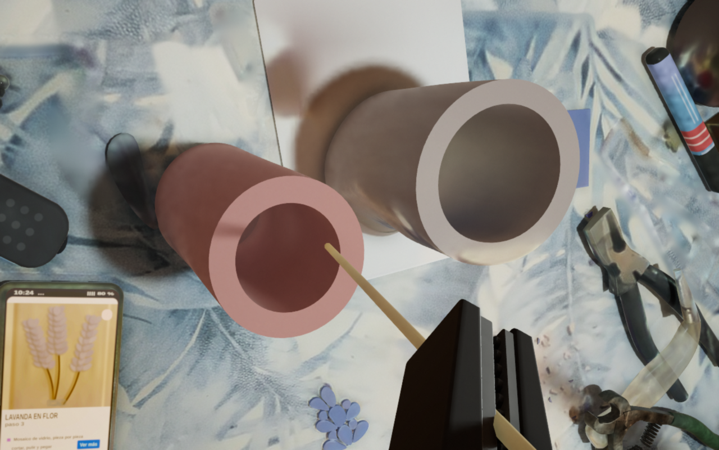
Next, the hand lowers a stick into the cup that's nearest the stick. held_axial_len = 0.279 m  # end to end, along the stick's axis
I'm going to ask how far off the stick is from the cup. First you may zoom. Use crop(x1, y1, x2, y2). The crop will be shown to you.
crop(170, 80, 420, 330)
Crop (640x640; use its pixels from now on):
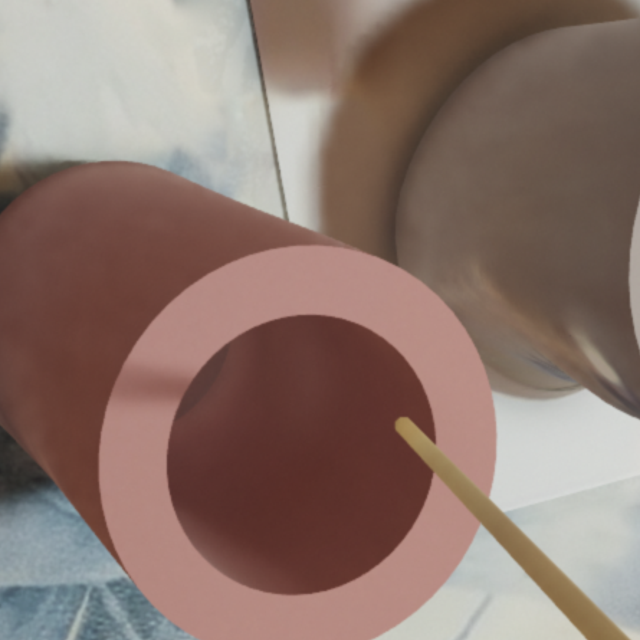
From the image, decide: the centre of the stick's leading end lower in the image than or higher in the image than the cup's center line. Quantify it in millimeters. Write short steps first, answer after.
Leading end at (403, 425), cup at (305, 456)
Gap along the axis ≈ 21.9 mm
Pushed straight in, it lands at (366, 400)
Its miss has a component of 50.2 px toward the top of the picture
Scale that way ≈ 5.13 px/mm
Offset = 50.2 / 5.13 = 9.8 mm
=> higher, 9.8 mm
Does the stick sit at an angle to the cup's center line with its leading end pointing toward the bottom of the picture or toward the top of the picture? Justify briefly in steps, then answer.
Leading end at (403, 425)
50 mm back along its center line: (440, 464)
If it were straight, that would be at (504, 494)
The difference has a component of 33.8 px toward the top of the picture
At about 6.11 px/mm, that's 33.8 / 6.11 = 5.5 mm
Its back end leans asin(5.5 / 50) = 6° that way, so its leading end points toward the bottom of the picture
=> down
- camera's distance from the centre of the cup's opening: 40.4 cm
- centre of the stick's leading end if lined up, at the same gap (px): (339, 484)
